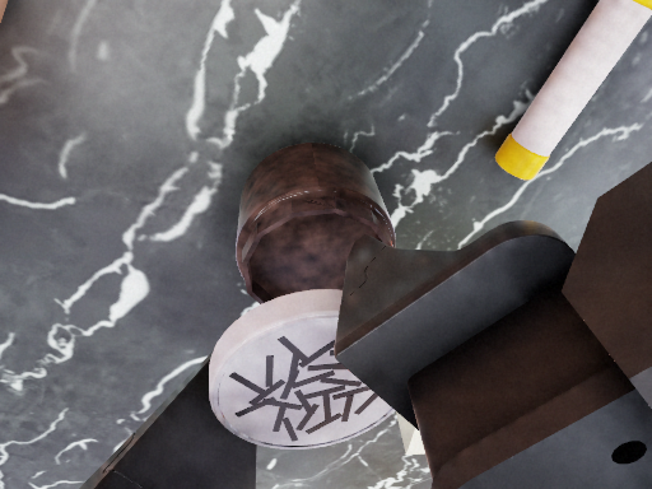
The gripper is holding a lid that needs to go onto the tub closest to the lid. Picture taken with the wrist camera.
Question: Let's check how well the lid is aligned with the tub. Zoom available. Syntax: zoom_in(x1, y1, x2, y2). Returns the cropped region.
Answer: zoom_in(40, 129, 400, 489)
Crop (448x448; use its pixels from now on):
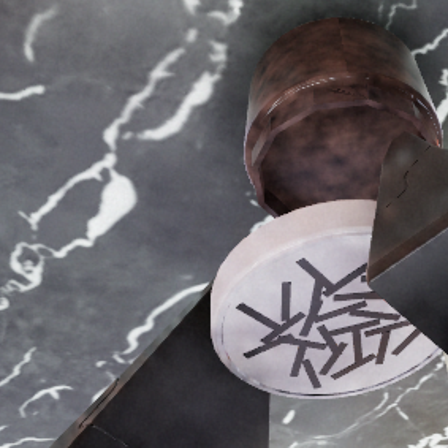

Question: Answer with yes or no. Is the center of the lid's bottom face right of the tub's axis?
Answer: No

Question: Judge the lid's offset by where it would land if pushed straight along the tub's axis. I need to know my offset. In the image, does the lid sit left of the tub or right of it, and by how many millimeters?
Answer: Left of it, 5 mm

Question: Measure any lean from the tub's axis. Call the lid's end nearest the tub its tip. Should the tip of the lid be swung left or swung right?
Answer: It should be swung right.

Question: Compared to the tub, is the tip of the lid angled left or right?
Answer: Left.

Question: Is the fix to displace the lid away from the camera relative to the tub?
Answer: No

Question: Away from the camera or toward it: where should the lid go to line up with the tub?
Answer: Toward it

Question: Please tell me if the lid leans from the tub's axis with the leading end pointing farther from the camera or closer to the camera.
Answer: Farther

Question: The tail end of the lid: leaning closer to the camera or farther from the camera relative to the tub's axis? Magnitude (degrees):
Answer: Closer, 2°
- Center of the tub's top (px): x=347, y=177
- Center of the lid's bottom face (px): x=337, y=290
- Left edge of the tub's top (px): x=252, y=189
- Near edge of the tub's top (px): x=339, y=100
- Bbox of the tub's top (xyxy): [252, 100, 440, 241]
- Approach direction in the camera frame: [-0.10, -0.63, 0.77]
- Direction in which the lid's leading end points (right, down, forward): [-0.16, -0.60, 0.78]
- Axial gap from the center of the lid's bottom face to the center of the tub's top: 27 mm
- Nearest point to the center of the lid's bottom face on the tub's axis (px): x=361, y=274
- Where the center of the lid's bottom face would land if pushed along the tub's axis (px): x=327, y=193
